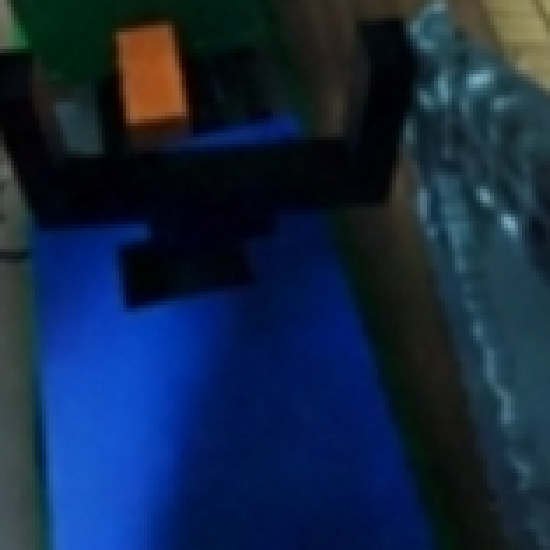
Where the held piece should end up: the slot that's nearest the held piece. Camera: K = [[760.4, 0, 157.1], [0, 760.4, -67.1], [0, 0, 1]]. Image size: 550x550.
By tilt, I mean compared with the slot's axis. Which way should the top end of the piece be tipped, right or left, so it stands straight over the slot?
It should be tipped left.

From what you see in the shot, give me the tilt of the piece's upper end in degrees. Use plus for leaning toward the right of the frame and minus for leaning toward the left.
3°

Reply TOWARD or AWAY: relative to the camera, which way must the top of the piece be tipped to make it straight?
TOWARD

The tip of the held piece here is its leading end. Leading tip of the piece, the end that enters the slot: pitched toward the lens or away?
Toward the lens

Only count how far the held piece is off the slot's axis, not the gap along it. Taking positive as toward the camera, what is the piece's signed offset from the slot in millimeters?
+1.3 mm

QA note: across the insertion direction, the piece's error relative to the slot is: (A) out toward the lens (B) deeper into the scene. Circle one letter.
A

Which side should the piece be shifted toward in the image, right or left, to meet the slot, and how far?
Left, 6.4 mm

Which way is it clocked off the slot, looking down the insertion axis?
Clockwise
